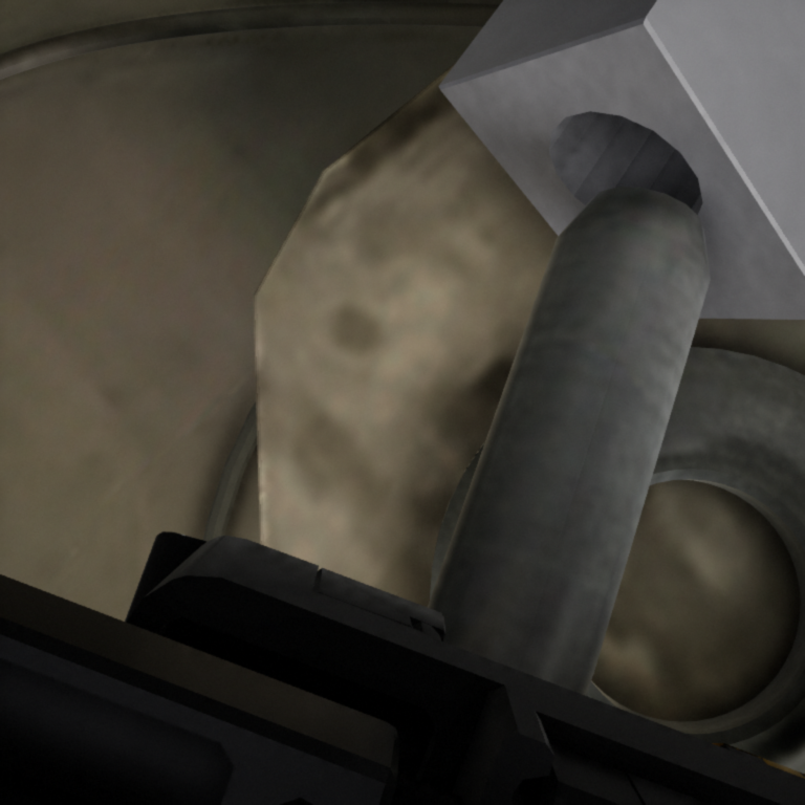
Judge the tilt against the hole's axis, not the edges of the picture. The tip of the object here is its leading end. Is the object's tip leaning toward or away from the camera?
It's leaning toward the camera.
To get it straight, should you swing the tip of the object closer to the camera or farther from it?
farther
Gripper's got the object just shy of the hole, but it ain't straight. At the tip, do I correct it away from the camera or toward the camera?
Away
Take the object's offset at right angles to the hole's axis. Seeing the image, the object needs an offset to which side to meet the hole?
The left
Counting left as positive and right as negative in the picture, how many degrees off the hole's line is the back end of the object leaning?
-13°
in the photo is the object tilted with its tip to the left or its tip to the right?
left
